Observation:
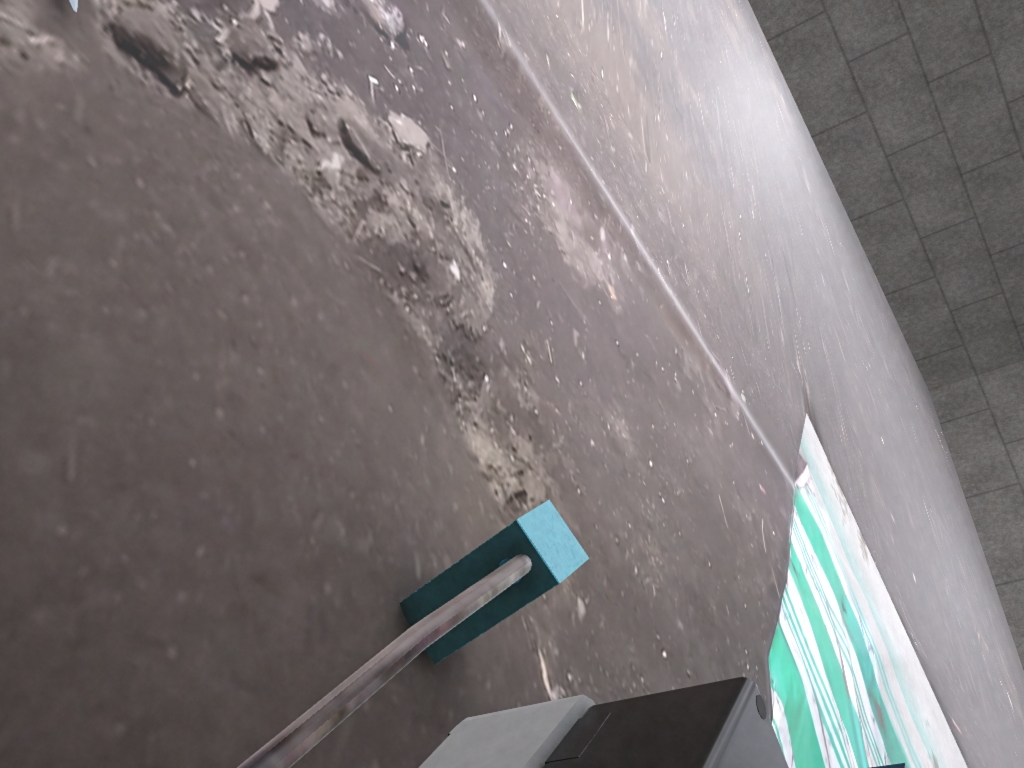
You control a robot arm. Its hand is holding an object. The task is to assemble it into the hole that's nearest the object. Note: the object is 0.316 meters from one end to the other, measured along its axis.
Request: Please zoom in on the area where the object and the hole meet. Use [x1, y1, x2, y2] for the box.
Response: [470, 500, 570, 600]
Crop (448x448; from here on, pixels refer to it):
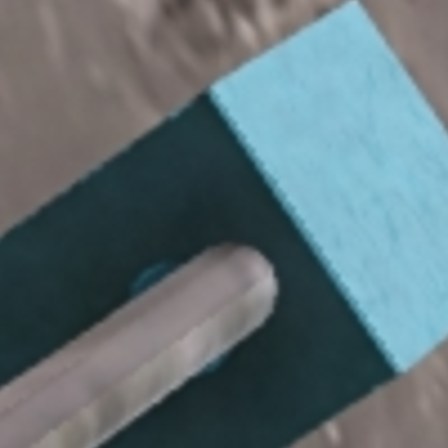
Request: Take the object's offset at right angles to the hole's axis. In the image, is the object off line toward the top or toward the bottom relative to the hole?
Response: Toward the top
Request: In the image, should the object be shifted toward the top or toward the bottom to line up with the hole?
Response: Toward the bottom
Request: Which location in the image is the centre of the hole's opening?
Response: [180, 319]
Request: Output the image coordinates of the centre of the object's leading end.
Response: [245, 278]
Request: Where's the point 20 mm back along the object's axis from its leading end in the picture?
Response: [144, 354]
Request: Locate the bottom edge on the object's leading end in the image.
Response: [245, 318]
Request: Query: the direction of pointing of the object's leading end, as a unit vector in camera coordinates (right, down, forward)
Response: [0.41, -0.13, 0.90]
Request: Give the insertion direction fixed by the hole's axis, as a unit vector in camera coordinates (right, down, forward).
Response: [0.41, -0.12, 0.90]
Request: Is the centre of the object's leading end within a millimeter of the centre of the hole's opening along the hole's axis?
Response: yes
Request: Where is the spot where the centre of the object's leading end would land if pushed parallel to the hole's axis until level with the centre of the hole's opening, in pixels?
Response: [245, 278]
